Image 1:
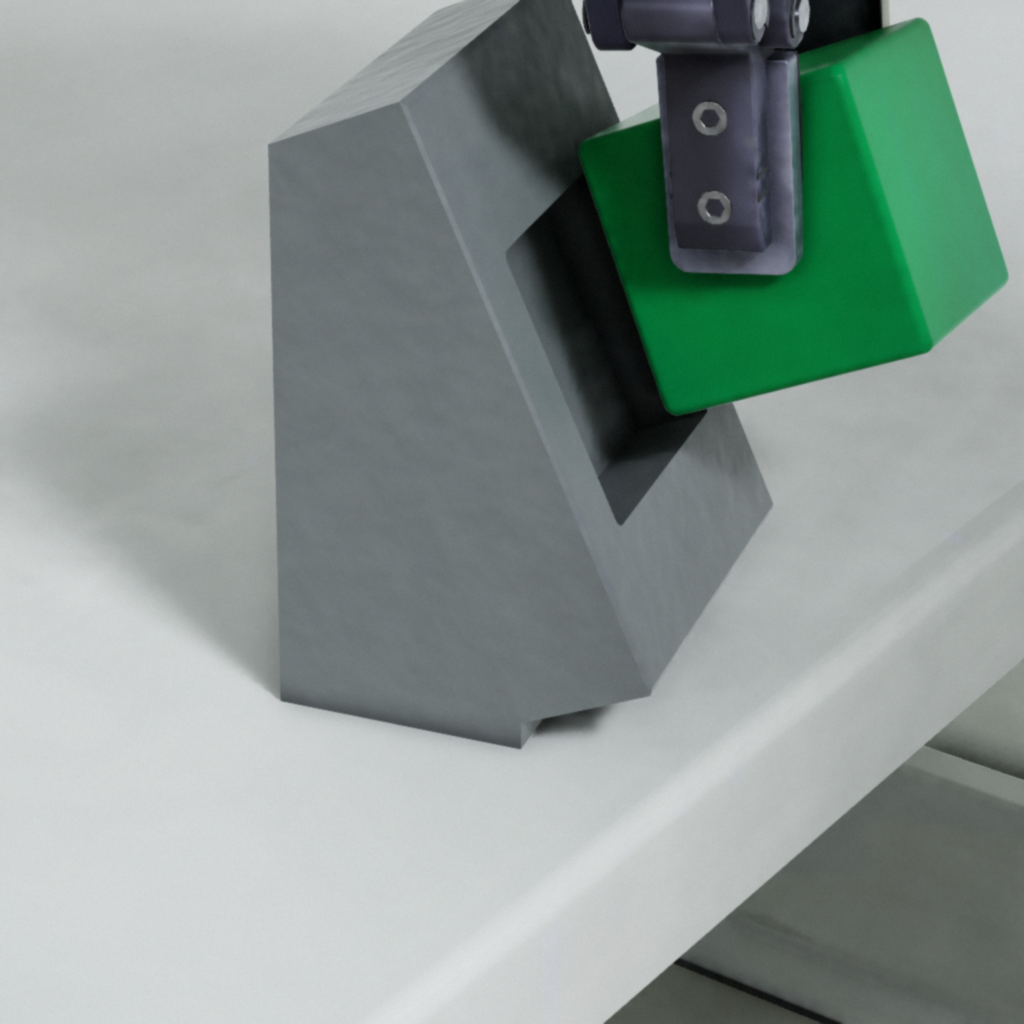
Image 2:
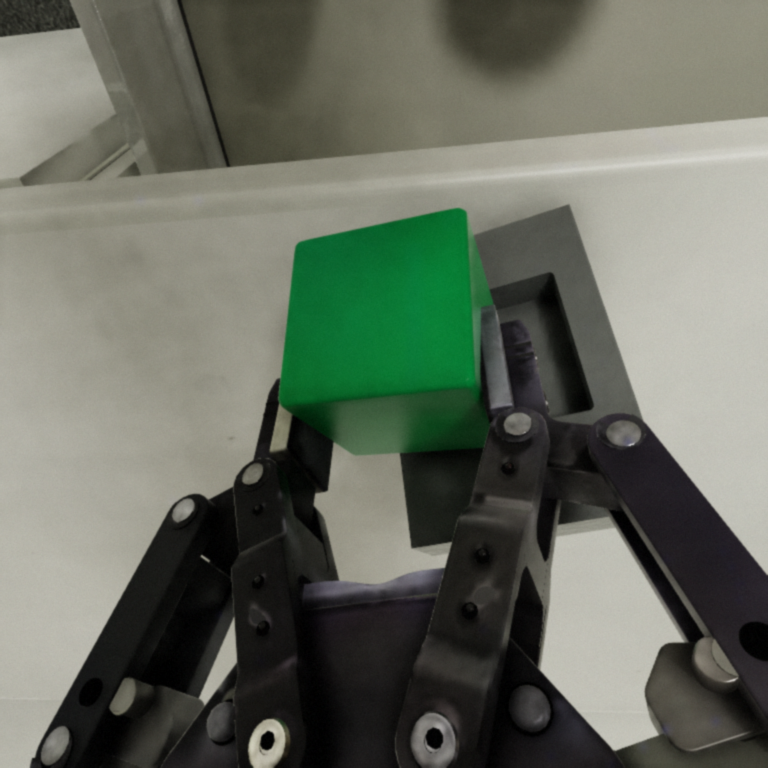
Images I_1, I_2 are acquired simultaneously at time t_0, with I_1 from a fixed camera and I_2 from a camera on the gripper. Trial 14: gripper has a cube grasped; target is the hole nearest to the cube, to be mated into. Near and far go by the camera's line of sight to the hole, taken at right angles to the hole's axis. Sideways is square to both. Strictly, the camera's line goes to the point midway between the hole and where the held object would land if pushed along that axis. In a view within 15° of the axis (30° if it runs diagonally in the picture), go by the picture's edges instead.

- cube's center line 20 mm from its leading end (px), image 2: (406, 353)
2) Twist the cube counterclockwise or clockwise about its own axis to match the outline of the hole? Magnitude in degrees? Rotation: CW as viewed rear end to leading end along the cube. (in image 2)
7.8° counterclockwise
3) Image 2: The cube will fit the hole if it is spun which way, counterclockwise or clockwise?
counterclockwise
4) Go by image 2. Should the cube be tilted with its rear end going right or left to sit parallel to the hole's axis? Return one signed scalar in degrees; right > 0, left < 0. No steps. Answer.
-0.9
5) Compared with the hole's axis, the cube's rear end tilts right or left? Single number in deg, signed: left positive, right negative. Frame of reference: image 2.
-0.9
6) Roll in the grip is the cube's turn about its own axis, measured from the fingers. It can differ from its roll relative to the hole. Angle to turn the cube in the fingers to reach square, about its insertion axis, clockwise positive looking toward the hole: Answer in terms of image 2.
-6.4°
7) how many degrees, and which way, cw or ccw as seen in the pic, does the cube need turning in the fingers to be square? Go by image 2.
6.4° ccw
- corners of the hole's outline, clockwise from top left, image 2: (412, 311), (553, 270), (595, 408), (432, 444)
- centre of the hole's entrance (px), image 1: (611, 335)
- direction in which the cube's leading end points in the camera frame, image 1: [-0.85, 0.21, 0.48]
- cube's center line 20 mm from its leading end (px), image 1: (772, 222)
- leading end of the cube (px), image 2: (424, 379)
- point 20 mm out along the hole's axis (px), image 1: (715, 307)
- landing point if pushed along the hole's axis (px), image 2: (428, 386)
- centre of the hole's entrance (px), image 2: (494, 355)
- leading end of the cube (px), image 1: (671, 251)
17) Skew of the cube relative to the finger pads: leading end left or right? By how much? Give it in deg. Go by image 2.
0.4° left
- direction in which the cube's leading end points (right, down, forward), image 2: [0.33, 0.38, 0.87]
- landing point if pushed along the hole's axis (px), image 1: (643, 259)
